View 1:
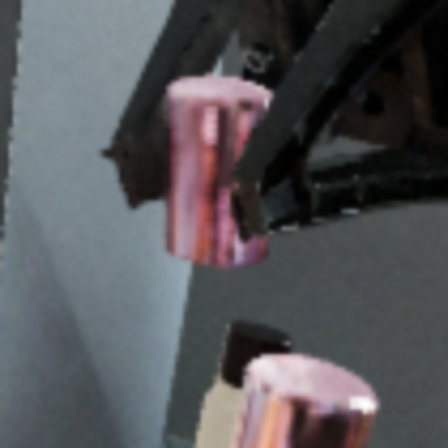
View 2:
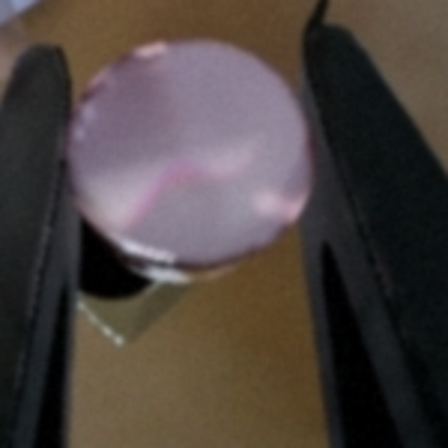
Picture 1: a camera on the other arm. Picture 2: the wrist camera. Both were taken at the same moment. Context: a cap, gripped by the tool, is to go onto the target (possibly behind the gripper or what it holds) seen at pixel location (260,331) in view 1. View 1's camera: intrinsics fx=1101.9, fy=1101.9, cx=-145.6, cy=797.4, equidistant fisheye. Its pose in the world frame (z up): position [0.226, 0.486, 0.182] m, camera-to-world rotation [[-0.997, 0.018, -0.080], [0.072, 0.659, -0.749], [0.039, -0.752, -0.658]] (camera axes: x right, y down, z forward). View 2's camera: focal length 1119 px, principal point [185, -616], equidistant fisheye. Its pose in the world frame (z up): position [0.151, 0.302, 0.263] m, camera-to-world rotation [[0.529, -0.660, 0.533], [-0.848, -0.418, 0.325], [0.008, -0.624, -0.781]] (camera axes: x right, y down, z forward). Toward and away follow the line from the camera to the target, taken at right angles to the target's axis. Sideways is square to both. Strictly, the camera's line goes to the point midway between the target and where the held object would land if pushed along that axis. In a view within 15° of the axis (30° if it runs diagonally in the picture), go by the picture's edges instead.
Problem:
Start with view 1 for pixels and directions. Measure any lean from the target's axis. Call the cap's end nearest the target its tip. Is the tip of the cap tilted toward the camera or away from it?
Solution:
away

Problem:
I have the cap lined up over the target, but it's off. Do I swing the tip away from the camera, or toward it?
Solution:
Toward the camera.
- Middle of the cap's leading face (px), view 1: [215, 250]
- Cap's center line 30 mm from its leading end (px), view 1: [221, 90]
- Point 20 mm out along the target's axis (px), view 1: [279, 229]
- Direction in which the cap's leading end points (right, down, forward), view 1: [0.09, 0.69, 0.72]
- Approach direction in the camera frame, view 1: [-0.04, 0.75, 0.66]
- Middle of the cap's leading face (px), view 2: [183, 192]
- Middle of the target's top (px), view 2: [109, 250]
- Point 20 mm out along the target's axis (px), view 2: [97, 269]
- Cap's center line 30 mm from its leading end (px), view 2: [190, 150]
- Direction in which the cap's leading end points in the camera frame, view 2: [-0.02, 0.74, 0.67]
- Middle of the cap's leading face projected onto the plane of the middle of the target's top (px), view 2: [182, 186]
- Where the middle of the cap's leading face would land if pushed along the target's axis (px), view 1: [203, 321]
